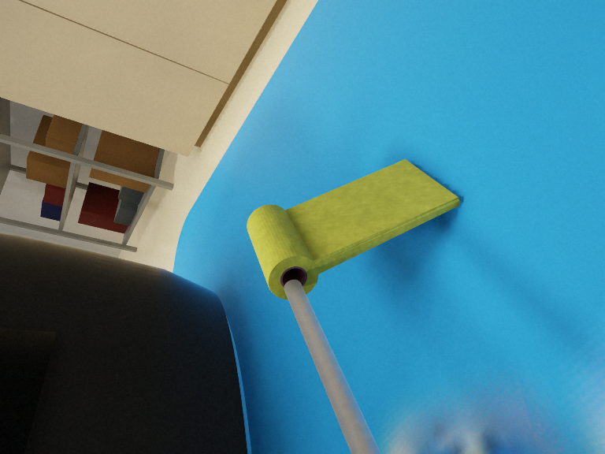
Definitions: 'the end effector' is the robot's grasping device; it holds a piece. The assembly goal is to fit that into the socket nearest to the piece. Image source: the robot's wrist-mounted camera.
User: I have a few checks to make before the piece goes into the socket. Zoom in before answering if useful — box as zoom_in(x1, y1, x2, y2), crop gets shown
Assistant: zoom_in(240, 250, 360, 370)
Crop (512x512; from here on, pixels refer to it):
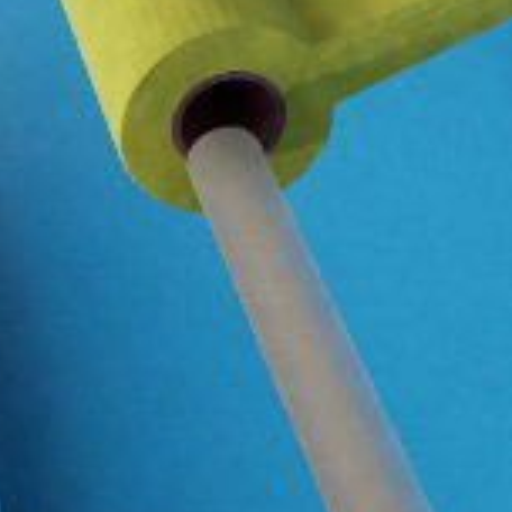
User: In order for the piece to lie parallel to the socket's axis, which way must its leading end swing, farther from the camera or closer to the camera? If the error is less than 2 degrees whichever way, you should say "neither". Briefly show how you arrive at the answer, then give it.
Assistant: If it were straight, the piece would be seen about 38° from end-on
It's seen about 39° from end-on
Its tail end leans 39 - 38 = 1° farther from the camera, so its leading end points closer to the camera
So: neither
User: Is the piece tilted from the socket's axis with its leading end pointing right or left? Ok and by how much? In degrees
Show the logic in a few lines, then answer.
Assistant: Leading end at (222,155)
30 mm back along its center line: (339,421)
If it were straight, that would be at (341,417)
The difference has a component of 2.9 px left
At about 15.39 px/mm, that's 2.9 / 15.39 = 0.2 mm
Its tail end leans asin(0.2 / 30) = 0° that way
So: 0 degrees
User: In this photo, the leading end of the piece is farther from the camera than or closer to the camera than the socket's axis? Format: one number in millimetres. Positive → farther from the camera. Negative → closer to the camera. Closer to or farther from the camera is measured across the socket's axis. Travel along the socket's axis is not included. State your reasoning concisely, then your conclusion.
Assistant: Leading end at (222,155), socket at (229,122)
Gap along the axis ≈ 1.4 mm
Pushed straight in, it lands at (218,145)
Its miss has a component of 16.6 px farther from the camera
Scale that way ≈ 10.13 px/mm
Offset = 16.6 / 10.13 = 1.6 mm
So: 1.6
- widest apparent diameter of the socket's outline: 101 px
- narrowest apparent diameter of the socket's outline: 82 px
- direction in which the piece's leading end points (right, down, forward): [-0.27, -0.47, 0.84]
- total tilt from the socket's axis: 1 degree
